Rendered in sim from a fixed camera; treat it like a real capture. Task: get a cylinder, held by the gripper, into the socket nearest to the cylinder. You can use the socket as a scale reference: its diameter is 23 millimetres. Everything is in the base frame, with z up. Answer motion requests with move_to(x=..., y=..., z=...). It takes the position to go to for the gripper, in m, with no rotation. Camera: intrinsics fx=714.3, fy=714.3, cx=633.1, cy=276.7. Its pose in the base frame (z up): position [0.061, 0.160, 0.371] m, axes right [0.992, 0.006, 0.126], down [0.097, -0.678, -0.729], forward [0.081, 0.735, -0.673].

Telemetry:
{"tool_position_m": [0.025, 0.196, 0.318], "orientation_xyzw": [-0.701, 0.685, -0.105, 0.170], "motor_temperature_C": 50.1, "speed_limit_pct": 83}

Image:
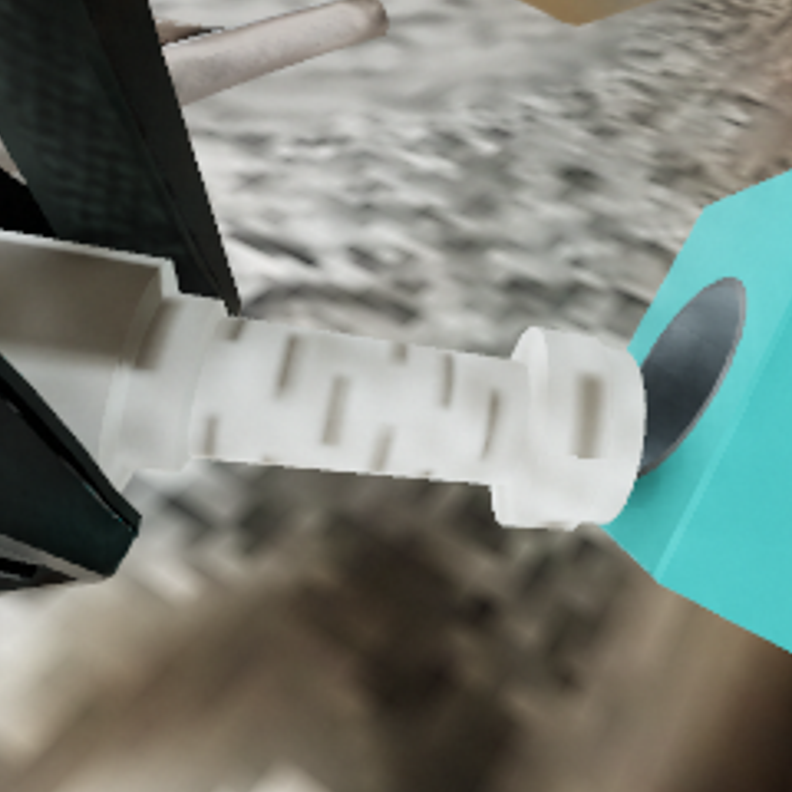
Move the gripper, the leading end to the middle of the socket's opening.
move_to(x=0.032, y=0.206, z=0.316)
